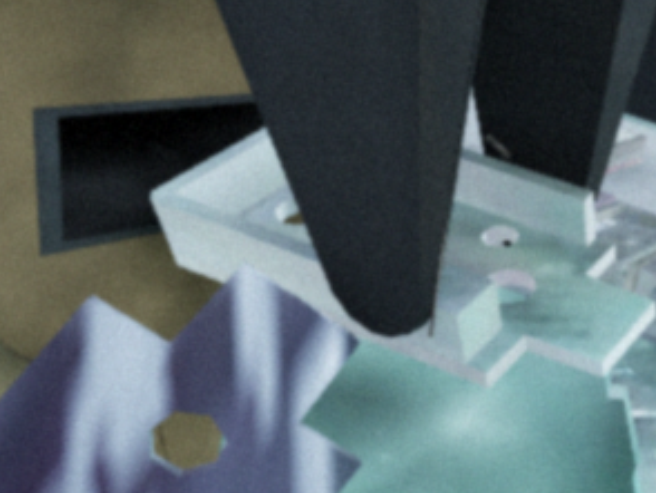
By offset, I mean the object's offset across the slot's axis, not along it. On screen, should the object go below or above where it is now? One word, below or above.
below
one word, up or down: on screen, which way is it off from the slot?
up
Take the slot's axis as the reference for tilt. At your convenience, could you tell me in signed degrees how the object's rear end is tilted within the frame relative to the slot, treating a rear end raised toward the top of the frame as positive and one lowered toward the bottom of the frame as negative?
+2.6°
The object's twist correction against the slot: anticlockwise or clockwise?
The twist correction is clockwise.
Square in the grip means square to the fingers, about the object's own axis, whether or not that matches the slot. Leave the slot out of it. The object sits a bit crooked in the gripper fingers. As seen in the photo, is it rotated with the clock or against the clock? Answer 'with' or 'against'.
against
